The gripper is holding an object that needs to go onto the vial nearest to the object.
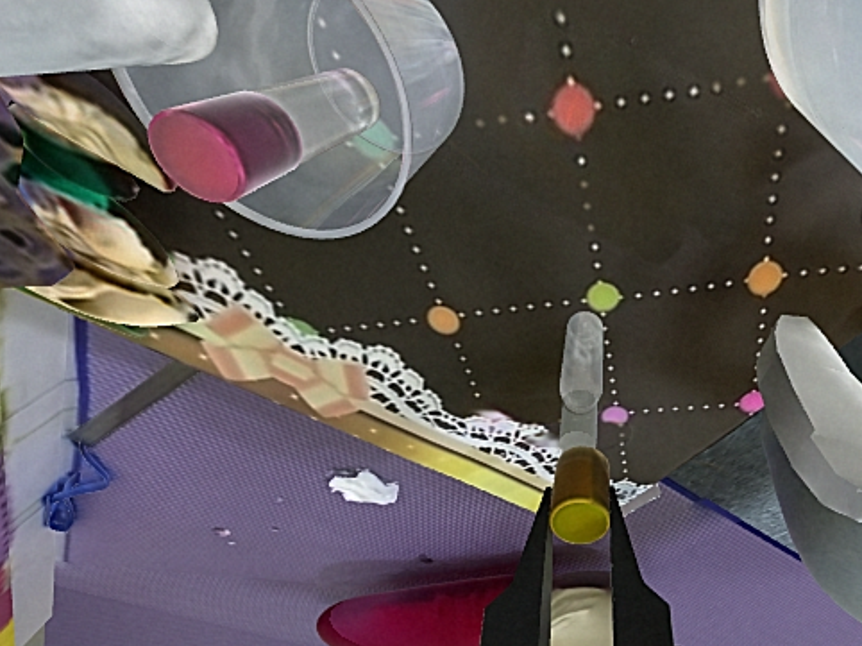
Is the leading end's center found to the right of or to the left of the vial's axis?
right
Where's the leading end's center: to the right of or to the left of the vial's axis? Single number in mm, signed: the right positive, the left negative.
2.0
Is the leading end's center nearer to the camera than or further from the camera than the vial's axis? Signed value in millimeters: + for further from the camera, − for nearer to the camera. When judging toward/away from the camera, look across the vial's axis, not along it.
-0.4
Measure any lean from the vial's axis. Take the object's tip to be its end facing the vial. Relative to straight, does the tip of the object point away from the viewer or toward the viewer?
away
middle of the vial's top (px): (577, 444)
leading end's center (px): (582, 468)
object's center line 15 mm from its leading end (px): (581, 501)
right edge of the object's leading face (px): (609, 469)
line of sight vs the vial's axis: 47.0°
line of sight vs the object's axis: 38.3°
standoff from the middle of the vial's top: 10.3 mm
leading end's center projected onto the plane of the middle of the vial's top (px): (583, 443)
